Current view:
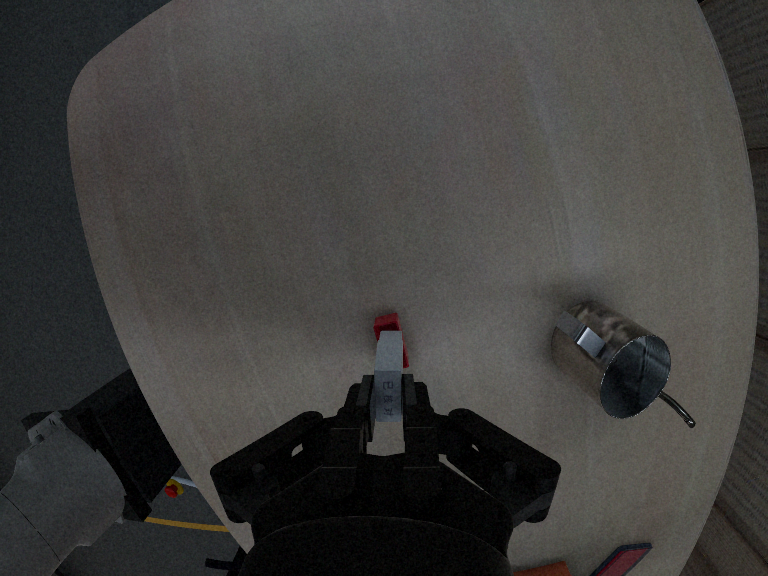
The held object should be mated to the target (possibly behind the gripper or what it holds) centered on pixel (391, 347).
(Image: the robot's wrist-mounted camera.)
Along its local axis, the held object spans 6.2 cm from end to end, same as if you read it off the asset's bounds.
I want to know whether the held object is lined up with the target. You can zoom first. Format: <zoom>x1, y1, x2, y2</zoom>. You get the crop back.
<zoom>340, 310, 450, 420</zoom>
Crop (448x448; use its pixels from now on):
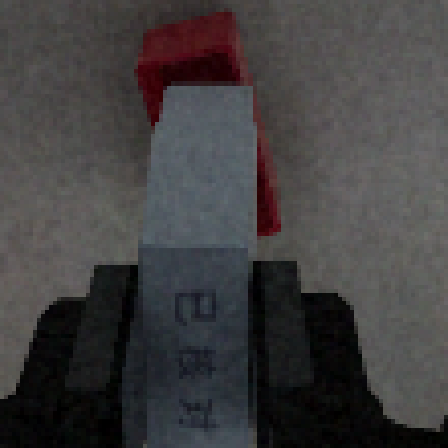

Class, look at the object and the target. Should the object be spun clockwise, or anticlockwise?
anticlockwise

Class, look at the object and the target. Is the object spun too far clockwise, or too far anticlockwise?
clockwise

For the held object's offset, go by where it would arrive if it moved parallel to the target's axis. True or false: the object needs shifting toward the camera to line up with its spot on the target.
True

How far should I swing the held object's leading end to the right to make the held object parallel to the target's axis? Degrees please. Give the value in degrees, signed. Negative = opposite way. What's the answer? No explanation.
0

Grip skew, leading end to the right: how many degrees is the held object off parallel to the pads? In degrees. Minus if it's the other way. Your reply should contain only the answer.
1

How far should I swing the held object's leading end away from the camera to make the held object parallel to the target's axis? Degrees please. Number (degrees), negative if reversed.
0

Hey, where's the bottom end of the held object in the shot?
[210, 177]

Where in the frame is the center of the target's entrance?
[209, 151]

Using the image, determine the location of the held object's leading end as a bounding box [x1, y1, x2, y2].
[164, 84, 253, 265]

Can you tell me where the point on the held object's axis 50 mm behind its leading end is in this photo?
[199, 313]

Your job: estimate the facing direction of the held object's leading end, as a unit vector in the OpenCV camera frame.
[0.05, -0.22, 0.98]

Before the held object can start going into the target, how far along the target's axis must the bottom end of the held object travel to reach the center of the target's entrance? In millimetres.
4 mm

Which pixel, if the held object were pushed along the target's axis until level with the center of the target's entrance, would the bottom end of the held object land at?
[210, 169]
